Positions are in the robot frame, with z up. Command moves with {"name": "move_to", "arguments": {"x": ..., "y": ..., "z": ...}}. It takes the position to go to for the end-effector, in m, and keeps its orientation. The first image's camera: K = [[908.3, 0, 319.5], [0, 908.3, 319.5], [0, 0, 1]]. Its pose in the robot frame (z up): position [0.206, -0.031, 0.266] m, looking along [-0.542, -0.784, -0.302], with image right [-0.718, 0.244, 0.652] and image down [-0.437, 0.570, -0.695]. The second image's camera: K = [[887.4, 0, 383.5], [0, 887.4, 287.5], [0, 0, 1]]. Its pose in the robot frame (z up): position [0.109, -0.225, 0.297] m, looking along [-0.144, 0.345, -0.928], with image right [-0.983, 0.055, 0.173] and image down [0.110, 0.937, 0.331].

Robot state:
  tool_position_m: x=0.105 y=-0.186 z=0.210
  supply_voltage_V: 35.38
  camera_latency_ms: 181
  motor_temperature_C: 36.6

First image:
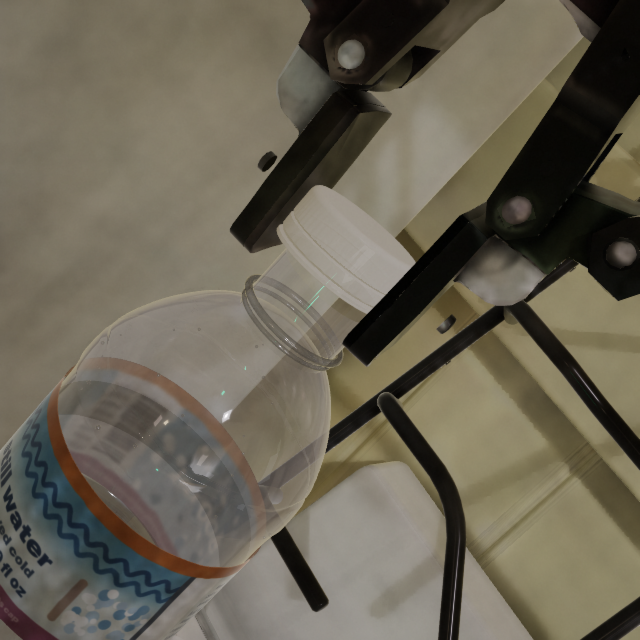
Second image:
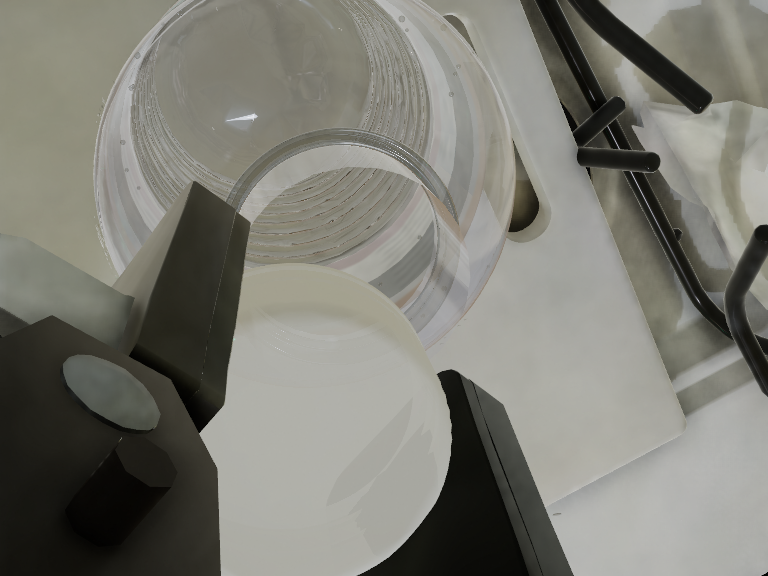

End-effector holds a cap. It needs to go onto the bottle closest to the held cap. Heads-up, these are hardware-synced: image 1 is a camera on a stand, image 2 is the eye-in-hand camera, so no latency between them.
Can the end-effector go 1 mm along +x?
{"name": "move_to", "arguments": {"x": 0.106, "y": -0.186, "z": 0.210}}
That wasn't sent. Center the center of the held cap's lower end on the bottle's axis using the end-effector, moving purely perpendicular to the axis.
{"name": "move_to", "arguments": {"x": 0.097, "y": -0.195, "z": 0.210}}
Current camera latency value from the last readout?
181 ms
